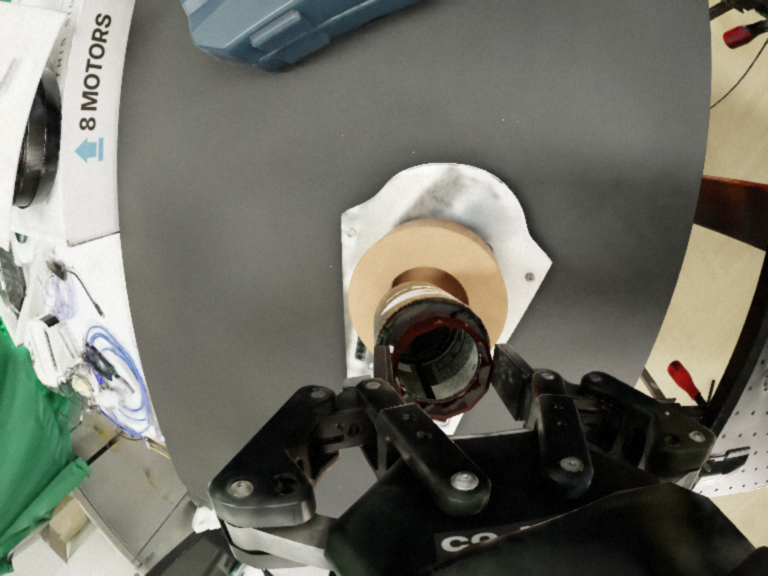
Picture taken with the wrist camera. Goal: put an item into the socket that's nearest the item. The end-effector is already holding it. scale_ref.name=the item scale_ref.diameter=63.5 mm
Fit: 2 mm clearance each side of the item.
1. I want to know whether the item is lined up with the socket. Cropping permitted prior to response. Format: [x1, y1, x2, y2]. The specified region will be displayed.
[240, 190, 520, 470]
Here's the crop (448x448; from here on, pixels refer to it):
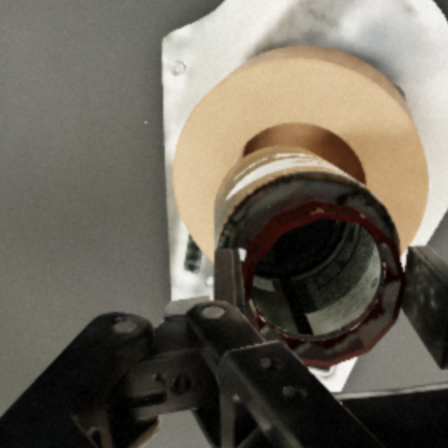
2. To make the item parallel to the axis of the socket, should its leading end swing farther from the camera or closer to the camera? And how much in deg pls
16 deg closer
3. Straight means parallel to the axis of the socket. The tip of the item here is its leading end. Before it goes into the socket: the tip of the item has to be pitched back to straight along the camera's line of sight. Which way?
Toward the lens
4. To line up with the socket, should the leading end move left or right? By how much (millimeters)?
5.0 mm right
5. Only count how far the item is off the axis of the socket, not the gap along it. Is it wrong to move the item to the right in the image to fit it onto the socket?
No
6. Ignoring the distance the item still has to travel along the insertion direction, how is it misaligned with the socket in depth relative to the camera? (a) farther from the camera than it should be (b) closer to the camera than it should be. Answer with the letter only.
a
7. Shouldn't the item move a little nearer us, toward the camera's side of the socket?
Yes
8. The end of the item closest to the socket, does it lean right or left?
It leans left.
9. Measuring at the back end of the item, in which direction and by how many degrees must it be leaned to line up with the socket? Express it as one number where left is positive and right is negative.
+11°
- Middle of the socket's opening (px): (297, 188)
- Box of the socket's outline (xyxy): [230, 122, 366, 249]
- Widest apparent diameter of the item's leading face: 126 px
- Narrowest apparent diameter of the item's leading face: 121 px
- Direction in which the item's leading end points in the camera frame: [-0.03, -0.12, 0.99]
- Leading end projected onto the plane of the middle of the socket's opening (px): (283, 201)
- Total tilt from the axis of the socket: 19 deg
